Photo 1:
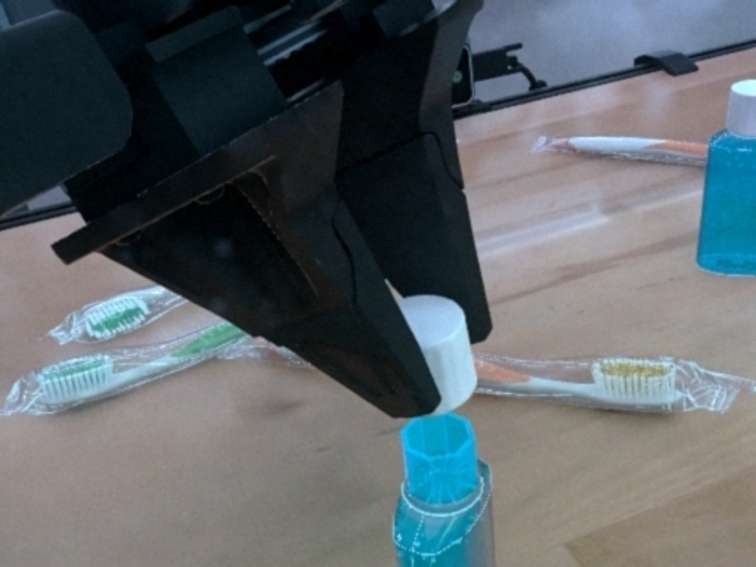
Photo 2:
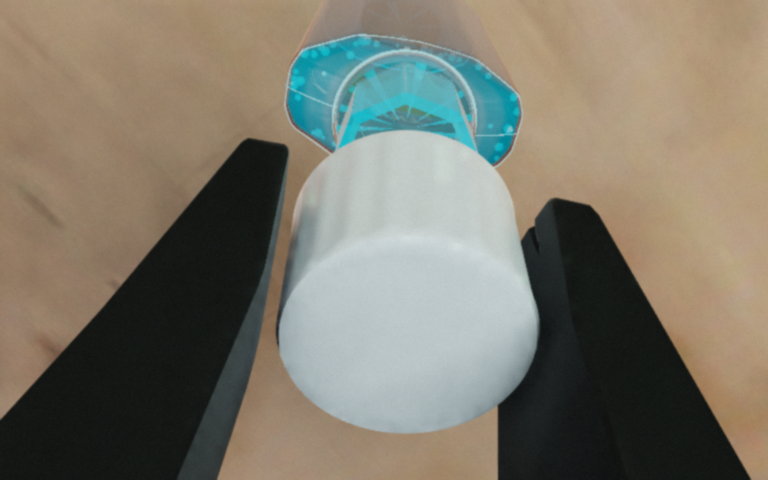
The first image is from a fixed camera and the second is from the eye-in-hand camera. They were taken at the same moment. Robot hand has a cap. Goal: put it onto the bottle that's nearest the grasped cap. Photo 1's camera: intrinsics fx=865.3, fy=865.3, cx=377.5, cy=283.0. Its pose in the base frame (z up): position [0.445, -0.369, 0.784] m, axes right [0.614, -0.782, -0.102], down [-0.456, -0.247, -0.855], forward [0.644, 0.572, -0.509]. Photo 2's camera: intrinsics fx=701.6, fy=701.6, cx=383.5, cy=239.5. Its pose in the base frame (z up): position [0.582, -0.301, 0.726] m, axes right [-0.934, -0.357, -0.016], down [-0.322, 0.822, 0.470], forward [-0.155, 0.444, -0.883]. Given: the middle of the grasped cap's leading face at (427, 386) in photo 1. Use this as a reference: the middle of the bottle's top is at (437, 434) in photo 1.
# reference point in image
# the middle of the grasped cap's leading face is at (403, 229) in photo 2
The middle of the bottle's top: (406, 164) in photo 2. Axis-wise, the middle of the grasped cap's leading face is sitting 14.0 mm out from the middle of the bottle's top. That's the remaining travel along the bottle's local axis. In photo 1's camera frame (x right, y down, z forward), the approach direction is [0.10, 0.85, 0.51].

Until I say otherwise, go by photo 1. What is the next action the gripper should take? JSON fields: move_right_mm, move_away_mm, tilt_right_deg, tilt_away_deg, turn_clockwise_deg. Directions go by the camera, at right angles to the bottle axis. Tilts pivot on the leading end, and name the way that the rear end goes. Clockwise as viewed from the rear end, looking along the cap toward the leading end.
{"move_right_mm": 1.5, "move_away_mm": -0.9, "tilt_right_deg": 5, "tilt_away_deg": -1, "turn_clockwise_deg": 0}
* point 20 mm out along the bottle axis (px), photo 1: (431, 367)
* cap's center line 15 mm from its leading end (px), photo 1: (416, 332)
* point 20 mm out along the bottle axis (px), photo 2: (408, 242)
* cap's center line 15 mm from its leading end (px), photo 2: (406, 321)
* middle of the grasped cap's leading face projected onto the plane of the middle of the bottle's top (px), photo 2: (402, 177)
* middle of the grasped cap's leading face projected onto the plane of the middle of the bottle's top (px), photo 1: (431, 432)
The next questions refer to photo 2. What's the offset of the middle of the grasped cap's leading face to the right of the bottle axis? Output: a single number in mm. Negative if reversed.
0
